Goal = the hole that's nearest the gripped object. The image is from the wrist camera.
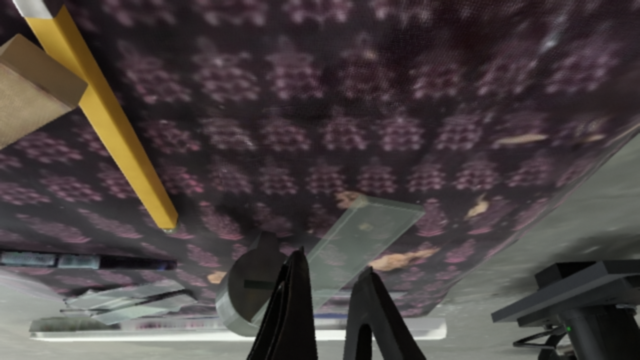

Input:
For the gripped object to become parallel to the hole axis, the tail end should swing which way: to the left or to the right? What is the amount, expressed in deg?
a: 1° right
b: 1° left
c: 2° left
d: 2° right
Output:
c

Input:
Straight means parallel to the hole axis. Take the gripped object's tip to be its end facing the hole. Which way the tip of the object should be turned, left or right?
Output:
It should be turned to the right.

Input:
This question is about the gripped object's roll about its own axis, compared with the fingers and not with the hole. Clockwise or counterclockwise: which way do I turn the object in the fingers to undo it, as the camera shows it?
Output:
clockwise

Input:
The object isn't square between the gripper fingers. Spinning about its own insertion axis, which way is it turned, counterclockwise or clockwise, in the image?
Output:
counterclockwise

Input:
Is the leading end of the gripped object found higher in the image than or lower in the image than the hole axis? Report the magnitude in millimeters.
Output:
lower, 23.7 mm

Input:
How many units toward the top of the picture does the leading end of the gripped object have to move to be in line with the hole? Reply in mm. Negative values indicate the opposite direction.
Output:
23.7

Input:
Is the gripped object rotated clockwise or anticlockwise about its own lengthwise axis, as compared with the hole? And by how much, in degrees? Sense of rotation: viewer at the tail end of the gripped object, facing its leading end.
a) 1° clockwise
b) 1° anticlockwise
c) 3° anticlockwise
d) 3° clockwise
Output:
c

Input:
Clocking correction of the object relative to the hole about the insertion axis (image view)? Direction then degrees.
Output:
CW 3 deg

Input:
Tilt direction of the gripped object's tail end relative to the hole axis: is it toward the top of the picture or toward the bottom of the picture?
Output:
up

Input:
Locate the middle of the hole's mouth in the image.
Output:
(267, 285)

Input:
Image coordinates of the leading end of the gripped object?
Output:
(276, 322)

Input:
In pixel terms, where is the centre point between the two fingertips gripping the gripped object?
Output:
(330, 268)

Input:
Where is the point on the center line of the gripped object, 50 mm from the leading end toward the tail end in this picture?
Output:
(320, 278)

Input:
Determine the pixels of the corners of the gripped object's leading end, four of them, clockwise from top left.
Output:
(251, 319), (299, 319), (299, 324), (251, 325)

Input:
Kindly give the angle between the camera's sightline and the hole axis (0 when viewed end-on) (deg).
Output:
23°

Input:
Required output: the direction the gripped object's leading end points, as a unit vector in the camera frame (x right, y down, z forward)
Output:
[-0.45, 0.63, 0.63]

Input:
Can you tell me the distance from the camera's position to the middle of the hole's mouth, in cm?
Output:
22.0 cm

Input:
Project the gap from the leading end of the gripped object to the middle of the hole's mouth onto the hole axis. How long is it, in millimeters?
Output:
18.2 mm

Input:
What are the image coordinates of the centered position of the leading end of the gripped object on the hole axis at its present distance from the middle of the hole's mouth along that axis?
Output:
(278, 276)

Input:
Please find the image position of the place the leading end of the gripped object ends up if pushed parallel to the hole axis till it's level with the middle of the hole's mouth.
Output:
(265, 328)
